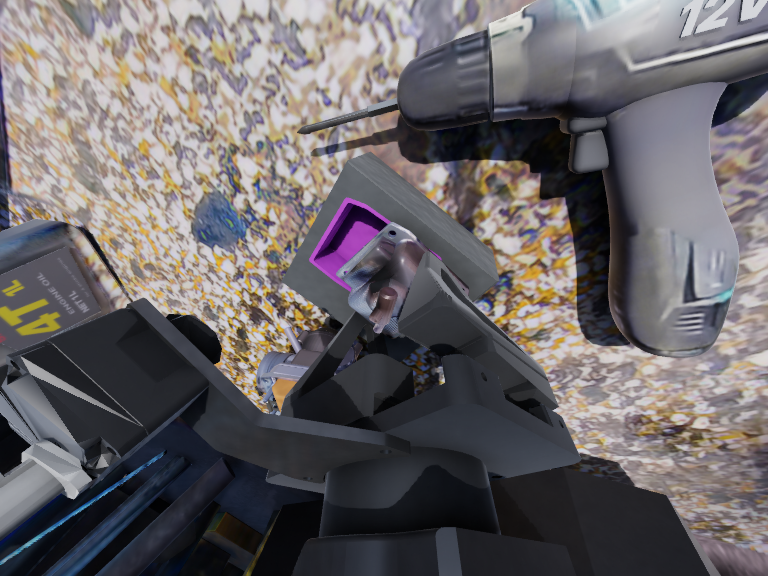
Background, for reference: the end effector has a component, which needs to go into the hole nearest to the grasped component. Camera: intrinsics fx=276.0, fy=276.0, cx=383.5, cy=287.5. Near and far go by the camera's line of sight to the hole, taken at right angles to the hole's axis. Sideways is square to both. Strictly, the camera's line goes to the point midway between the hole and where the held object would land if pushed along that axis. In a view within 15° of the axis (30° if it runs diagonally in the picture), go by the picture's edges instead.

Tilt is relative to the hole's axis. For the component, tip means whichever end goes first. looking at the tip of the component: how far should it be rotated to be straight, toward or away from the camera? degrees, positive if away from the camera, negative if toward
+2°
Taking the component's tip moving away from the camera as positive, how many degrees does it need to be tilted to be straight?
2°
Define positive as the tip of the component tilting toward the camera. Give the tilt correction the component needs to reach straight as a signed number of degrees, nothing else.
-2
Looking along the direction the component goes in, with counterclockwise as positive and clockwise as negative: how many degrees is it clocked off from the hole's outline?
-10°
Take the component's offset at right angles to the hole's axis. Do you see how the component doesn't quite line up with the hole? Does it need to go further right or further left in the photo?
It needs to go further left.
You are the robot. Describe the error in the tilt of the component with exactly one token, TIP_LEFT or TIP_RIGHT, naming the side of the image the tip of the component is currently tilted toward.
TIP_LEFT
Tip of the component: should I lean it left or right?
Right.
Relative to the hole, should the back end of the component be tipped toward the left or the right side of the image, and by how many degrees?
Toward the left side, 5 degrees
